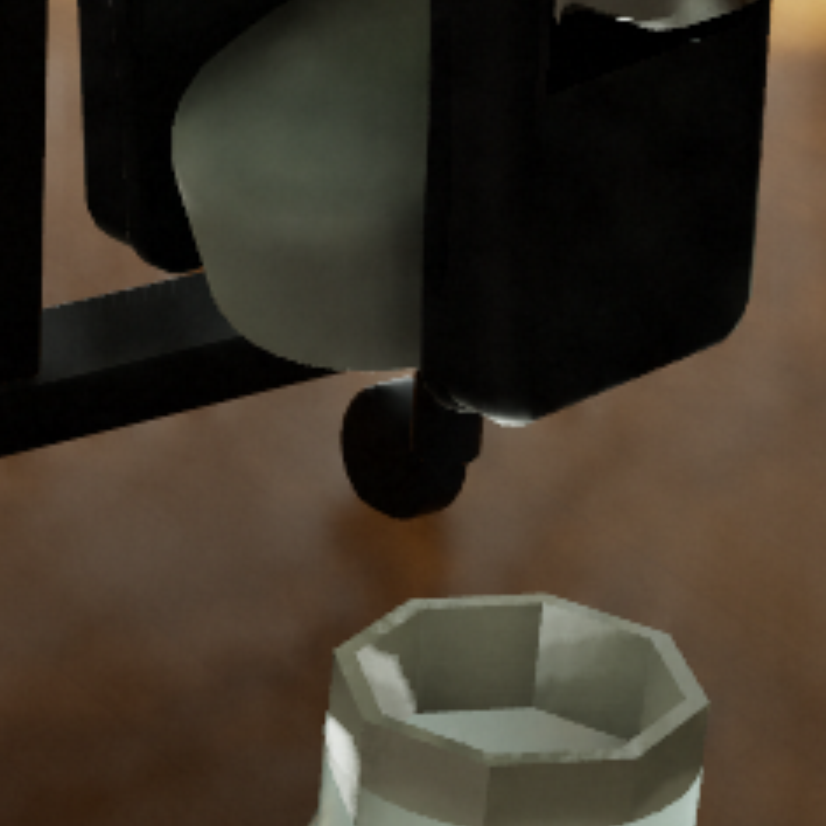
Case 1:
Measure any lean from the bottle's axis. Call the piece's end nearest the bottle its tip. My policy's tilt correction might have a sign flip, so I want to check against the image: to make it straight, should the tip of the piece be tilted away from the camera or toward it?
The tip should be tilted toward the camera.
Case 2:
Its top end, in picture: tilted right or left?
left
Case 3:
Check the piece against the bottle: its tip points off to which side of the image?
Right
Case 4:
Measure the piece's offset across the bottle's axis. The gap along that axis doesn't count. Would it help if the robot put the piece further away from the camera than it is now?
No
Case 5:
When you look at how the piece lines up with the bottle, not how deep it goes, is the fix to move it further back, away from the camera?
No
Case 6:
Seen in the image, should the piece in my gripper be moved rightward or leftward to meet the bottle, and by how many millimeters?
Rightward, 8.0 mm
